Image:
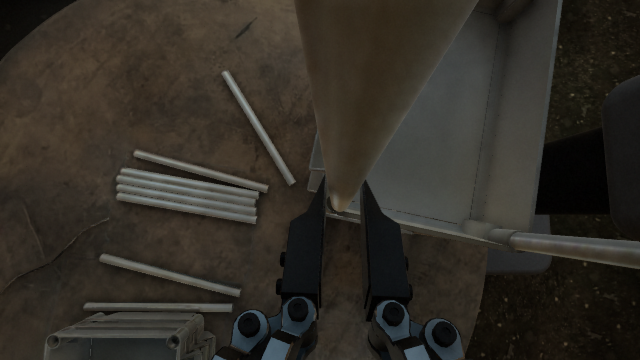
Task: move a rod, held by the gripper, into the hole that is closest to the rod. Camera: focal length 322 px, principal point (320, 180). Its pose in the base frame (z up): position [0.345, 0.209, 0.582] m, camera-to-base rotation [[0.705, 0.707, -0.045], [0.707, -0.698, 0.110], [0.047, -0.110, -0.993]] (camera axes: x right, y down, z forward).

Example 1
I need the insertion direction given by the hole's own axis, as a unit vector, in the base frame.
[0.00, 0.00, -1.00]
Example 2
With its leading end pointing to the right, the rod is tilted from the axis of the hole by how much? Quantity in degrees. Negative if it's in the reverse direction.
5
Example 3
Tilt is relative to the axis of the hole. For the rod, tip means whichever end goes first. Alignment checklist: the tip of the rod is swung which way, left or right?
right
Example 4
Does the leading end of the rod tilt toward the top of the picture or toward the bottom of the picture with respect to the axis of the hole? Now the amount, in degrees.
Down, 2 degrees
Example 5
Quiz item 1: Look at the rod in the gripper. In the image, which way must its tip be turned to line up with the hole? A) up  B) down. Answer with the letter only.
A
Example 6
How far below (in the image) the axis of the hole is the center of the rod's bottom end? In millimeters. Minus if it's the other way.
0
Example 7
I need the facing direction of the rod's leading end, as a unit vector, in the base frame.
[0.09, 0.04, -0.99]
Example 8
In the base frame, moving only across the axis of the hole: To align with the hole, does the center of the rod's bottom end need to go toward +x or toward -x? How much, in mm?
-x, 3 mm
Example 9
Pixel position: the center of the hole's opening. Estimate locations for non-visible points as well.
(335, 202)
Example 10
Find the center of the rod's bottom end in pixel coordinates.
(340, 202)
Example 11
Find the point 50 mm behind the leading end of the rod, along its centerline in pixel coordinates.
(341, 196)
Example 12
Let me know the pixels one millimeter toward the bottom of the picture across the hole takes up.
1.2
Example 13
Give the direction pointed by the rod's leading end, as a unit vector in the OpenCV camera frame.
[0.05, 0.14, 0.99]
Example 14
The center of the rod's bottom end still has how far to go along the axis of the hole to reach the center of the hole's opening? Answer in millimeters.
Can't tell exactly from nearly end-on: roughly 0 to 19 mm. A side view would settle it.
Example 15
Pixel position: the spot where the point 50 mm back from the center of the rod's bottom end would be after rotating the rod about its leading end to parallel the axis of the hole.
(348, 199)
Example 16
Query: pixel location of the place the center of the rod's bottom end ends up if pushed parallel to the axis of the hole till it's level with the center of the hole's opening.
(339, 202)
